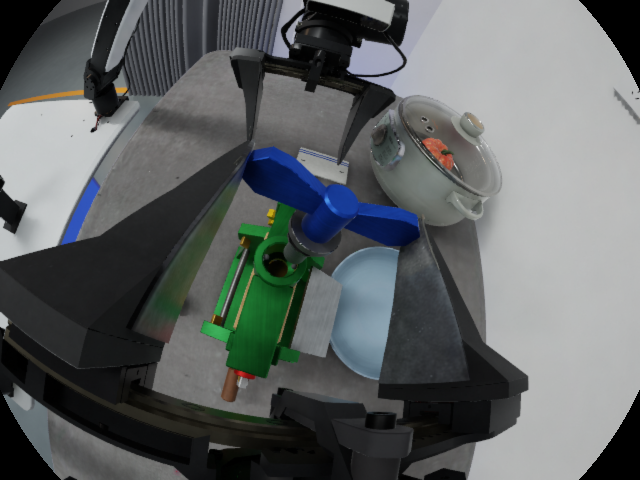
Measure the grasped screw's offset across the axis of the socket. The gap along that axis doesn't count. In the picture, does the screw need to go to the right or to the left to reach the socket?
It needs to go to the left.

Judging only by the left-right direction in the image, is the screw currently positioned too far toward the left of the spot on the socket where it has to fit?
No

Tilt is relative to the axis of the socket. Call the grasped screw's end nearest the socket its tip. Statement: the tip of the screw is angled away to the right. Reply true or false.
false

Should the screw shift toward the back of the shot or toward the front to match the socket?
Toward the front

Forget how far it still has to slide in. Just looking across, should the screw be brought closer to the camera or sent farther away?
closer

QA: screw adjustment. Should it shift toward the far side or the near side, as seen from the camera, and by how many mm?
Near side, 2.7 mm

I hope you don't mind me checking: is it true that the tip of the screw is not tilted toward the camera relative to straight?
No

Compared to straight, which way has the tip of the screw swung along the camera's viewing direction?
Toward the camera

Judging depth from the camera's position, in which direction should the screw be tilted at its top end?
Toward the camera's position
